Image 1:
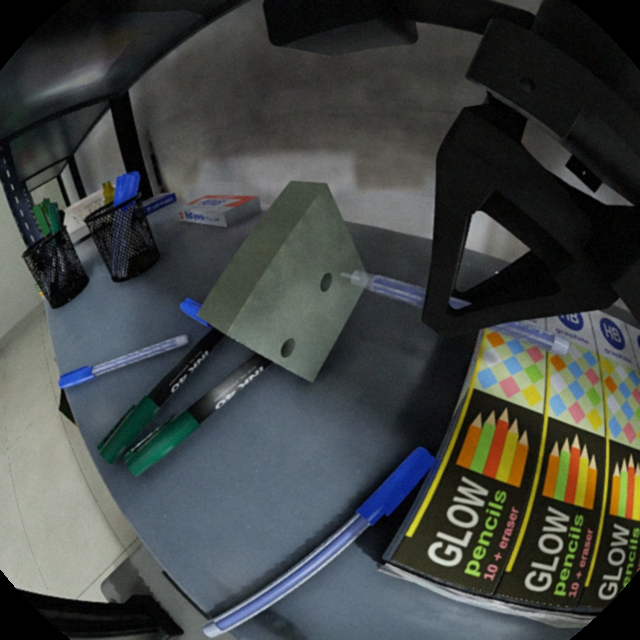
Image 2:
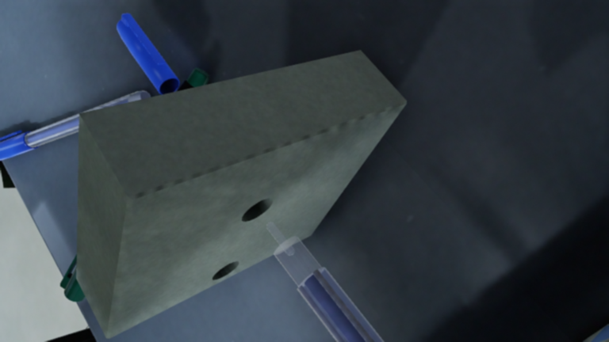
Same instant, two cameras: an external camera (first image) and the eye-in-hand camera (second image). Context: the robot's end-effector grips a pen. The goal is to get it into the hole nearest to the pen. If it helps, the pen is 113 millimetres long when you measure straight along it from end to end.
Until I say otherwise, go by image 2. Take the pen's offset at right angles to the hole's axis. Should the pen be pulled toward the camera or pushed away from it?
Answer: pushed
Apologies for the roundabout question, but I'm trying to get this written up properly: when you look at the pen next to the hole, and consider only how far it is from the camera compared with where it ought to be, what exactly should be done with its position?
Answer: Move it farther from the camera
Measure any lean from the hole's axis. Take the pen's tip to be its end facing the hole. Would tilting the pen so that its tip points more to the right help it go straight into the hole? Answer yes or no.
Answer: yes
